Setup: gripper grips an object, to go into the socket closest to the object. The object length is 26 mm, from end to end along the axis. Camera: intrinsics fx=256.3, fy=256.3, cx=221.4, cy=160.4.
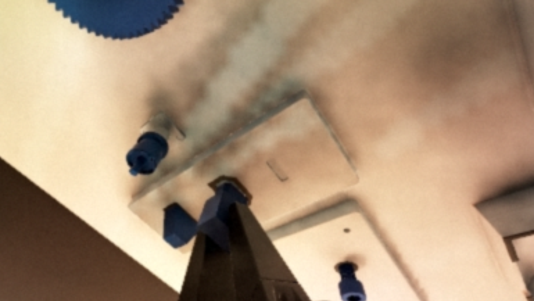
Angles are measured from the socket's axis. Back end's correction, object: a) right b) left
a
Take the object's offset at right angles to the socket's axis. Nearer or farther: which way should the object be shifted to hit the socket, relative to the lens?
Farther
